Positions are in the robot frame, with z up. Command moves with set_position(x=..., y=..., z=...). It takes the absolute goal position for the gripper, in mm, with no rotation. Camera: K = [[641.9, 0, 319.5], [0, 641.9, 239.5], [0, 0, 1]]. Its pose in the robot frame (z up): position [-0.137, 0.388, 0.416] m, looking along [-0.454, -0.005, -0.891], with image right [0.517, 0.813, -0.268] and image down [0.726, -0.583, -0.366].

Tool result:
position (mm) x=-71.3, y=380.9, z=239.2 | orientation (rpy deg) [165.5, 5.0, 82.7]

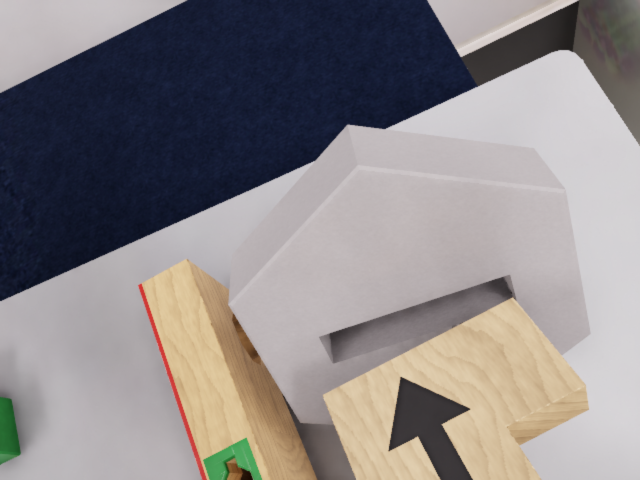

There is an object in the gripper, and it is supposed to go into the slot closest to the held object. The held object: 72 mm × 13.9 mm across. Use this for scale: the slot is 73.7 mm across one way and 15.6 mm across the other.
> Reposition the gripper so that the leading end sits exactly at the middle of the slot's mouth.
set_position(x=-87.1, y=387.8, z=223.7)

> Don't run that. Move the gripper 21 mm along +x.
set_position(x=-50.3, y=380.9, z=239.2)
